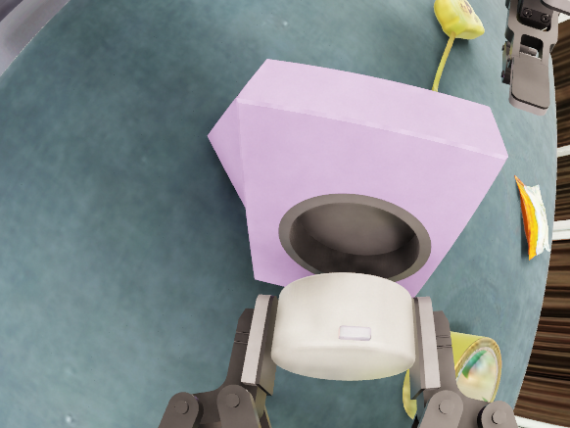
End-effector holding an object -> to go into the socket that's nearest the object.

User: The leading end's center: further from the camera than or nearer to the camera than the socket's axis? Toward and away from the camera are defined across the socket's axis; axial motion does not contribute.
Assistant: further

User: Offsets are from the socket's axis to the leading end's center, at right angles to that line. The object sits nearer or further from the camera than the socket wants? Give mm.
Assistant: Further, 4 mm.

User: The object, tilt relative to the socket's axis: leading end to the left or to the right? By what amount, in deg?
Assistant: 6.8 degrees left

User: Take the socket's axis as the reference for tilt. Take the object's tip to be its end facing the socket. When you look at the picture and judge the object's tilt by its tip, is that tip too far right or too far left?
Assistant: The tip is too far left.

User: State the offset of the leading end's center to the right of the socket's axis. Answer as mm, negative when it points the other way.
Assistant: 0

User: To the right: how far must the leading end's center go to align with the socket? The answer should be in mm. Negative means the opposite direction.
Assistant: 0

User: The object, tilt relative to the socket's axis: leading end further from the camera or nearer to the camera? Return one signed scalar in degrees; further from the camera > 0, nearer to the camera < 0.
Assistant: -0.1
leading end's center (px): [345, 304]
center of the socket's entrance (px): [353, 247]
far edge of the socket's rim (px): [348, 279]
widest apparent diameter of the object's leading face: 132 px
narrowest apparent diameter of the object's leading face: 56 px
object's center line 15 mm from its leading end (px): [343, 338]
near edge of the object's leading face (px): [350, 272]
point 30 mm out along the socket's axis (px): [343, 308]
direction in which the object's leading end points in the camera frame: [0.06, -0.72, 0.69]
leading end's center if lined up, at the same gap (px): [344, 300]
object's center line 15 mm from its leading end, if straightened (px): [339, 338]
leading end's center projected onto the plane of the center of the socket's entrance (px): [353, 252]
